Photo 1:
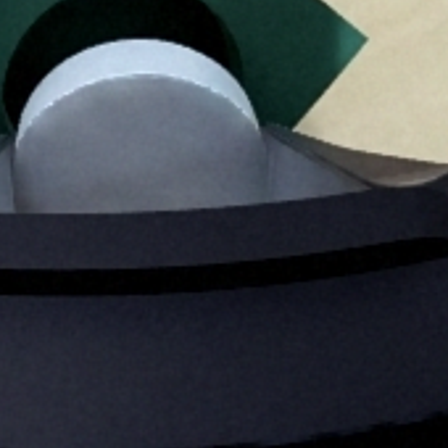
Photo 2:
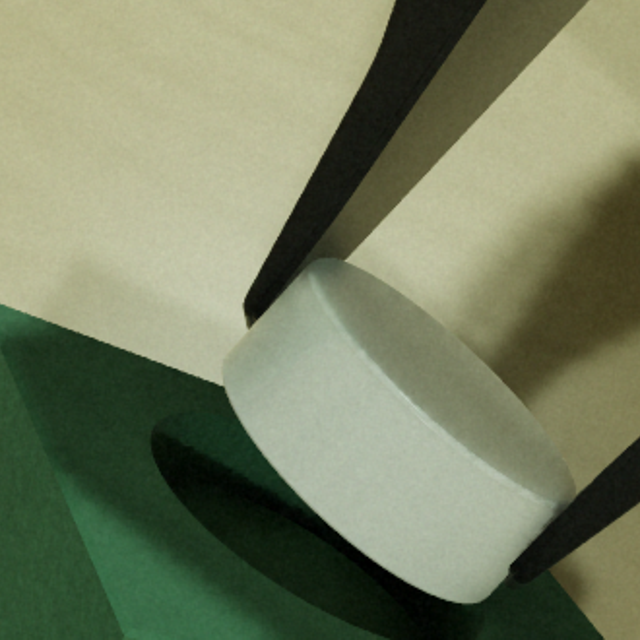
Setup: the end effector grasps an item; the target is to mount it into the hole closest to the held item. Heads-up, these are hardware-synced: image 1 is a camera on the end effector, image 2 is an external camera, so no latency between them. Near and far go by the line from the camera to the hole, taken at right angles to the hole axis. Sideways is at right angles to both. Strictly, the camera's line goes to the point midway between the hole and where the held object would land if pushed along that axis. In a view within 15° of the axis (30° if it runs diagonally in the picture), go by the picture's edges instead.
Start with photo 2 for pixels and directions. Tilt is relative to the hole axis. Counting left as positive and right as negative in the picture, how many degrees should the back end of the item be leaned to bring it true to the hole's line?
10°
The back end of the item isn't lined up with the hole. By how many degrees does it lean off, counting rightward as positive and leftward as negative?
+10°
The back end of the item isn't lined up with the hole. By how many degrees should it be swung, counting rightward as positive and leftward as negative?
-10°
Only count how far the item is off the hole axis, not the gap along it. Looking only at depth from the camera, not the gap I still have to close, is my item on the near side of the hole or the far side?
It's on the far side.
